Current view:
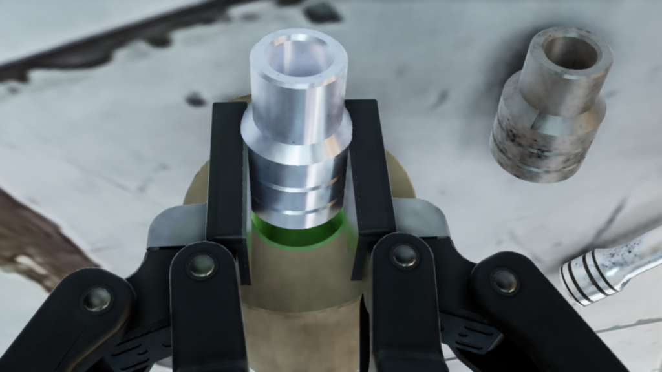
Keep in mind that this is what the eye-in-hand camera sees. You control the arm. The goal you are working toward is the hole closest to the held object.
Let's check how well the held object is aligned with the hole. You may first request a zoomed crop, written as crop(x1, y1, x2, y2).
crop(140, 10, 500, 370)
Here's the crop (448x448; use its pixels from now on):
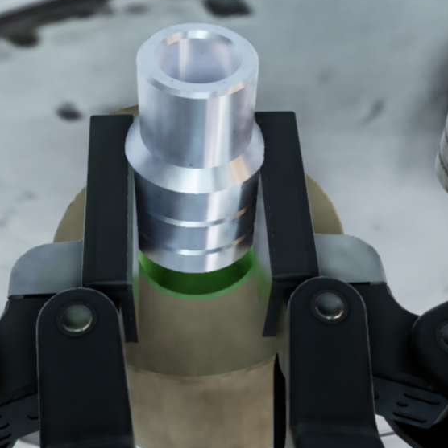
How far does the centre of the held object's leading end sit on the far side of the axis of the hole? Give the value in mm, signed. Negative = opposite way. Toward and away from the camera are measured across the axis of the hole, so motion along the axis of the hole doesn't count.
-4
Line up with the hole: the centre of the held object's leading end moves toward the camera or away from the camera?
away
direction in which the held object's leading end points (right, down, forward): [-0.06, 0.66, 0.75]
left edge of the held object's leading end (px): (130, 228)
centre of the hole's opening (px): (198, 243)
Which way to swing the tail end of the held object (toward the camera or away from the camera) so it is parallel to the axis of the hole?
toward
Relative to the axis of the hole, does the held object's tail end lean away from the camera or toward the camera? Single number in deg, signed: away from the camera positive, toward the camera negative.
+3
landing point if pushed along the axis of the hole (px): (197, 259)
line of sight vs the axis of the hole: 36°
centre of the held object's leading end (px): (194, 224)
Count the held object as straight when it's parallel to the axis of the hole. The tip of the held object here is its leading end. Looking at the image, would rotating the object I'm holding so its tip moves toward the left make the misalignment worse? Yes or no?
Yes
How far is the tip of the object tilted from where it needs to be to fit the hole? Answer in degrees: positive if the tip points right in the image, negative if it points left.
-5°
